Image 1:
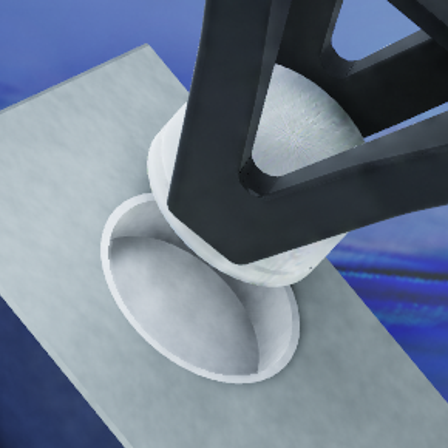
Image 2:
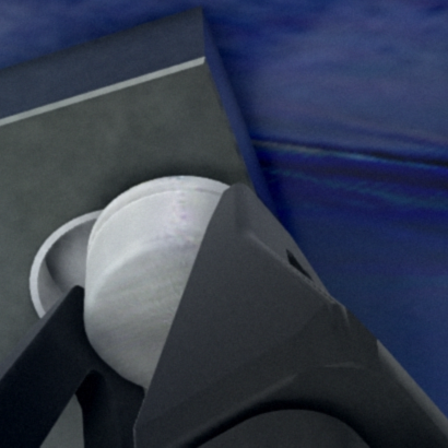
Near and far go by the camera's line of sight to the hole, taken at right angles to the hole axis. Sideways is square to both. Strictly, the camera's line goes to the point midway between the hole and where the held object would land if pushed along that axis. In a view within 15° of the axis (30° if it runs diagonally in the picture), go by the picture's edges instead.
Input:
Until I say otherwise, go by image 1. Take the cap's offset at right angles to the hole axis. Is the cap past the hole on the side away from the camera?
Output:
Yes
